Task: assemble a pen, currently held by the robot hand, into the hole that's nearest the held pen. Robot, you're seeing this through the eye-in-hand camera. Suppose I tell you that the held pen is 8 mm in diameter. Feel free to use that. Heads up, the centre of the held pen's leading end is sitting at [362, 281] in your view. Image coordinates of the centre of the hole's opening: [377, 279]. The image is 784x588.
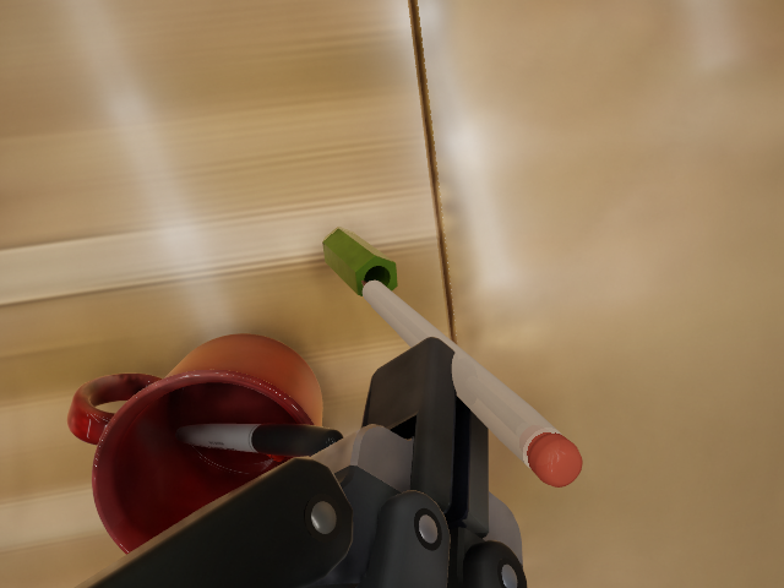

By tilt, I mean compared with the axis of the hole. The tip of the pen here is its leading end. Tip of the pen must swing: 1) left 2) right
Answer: 1
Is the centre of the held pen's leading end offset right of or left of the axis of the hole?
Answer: Left
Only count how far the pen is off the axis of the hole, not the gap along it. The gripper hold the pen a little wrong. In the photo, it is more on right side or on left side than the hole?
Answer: Left side
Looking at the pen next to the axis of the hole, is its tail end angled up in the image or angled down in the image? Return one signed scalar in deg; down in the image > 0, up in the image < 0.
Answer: -6
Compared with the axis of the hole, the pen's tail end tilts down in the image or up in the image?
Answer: Up
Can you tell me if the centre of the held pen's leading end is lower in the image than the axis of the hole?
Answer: No
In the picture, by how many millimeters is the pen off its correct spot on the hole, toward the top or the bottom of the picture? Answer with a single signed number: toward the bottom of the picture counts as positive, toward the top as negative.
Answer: -1.0 mm
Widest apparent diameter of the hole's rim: 28 px
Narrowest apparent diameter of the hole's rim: 25 px
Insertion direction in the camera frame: [-0.39, -0.33, 0.86]
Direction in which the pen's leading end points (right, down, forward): [-0.29, -0.25, 0.92]
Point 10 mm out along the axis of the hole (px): [387, 287]
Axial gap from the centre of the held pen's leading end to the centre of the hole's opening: 2.6 mm
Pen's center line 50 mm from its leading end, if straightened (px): [421, 335]
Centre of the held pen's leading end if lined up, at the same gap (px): [379, 281]
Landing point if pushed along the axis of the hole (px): [359, 279]
